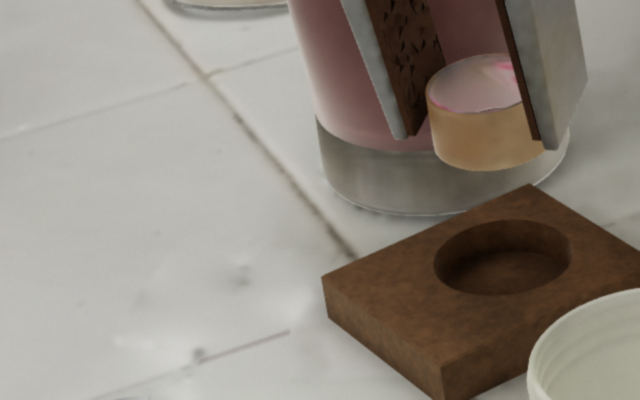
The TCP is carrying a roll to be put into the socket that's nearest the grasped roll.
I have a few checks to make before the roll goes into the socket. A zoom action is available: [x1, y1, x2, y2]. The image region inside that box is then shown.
[290, 50, 640, 400]
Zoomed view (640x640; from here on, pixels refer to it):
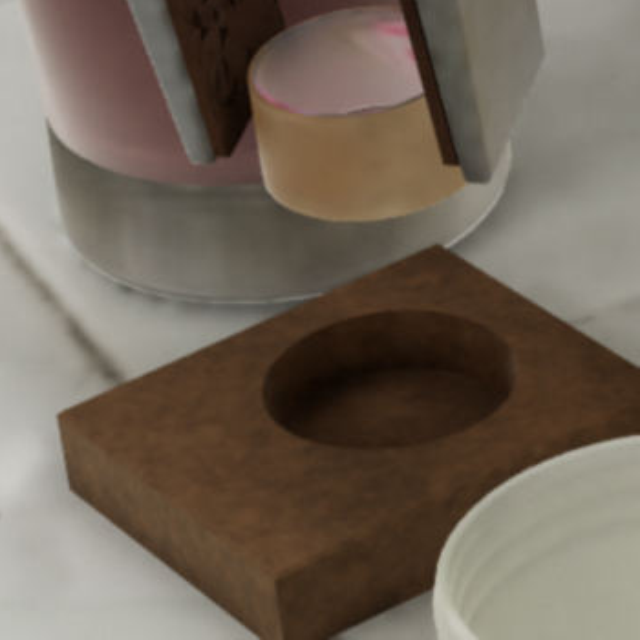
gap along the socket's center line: 33.4 mm
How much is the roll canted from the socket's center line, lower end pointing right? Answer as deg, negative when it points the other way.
+2.0
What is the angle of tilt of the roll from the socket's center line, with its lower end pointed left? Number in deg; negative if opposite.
-2.0
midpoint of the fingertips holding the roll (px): [366, 105]
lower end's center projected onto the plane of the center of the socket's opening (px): [403, 362]
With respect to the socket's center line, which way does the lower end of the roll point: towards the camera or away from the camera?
away
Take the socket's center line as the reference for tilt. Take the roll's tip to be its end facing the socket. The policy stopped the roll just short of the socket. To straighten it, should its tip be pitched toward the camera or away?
Its tip should be pitched toward the camera.
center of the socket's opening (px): [391, 377]
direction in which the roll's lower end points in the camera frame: [0.18, 0.83, 0.53]
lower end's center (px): [376, 159]
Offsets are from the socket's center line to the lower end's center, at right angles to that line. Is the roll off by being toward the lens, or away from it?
Away from the lens, 3.9 mm.
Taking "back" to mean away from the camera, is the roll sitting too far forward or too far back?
too far back
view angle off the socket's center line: 58.5 degrees
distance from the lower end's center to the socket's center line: 4.3 mm
